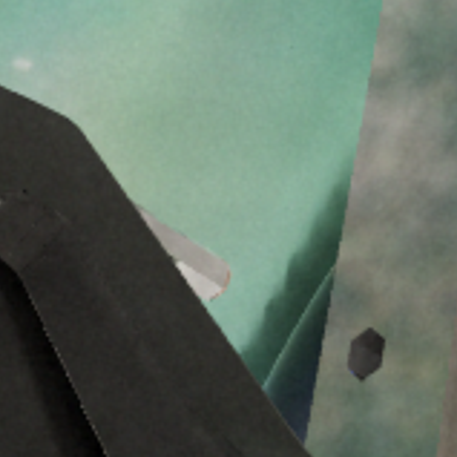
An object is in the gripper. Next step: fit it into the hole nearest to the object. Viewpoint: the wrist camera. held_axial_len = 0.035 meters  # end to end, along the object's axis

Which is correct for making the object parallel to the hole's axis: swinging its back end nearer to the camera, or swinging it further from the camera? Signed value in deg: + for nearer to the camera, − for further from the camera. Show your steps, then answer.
If it were straight, the object would be seen about 58° from end-on
It's seen about 65° from end-on
Its back end leans 65 - 58 = 7° further from the camera, so its leading end points nearer to the camera
Answer: +7
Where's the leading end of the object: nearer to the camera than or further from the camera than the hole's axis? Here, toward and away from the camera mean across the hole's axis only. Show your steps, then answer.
Leading end at (222, 283), hole at (365, 353)
Gap along the axis ≈ 17.3 mm
Pushed straight in, it lands at (380, 364)
Its miss has a component of 18.2 px nearer to the camera
Scale that way ≈ 7.6 px/mm
Offset = 18.2 / 7.6 = 2.4 mm
Answer: nearer
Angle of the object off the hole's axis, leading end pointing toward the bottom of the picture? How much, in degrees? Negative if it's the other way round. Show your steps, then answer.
Leading end at (222, 283)
10 mm back along its center line: (121, 220)
If it were straight, that would be at (122, 232)
The difference has a component of 10.1 px toward the top of the picture
At about 13.02 px/mm, that's 10.1 / 13.02 = 0.8 mm
Its back end leans asin(0.8 / 10) = 5° that way, so its leading end points toward the bottom of the picture
Answer: +5
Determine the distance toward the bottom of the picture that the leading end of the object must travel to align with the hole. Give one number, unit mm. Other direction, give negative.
-0.3
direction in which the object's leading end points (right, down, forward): [0.81, 0.51, 0.28]
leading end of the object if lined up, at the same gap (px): (209, 273)
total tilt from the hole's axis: 8°
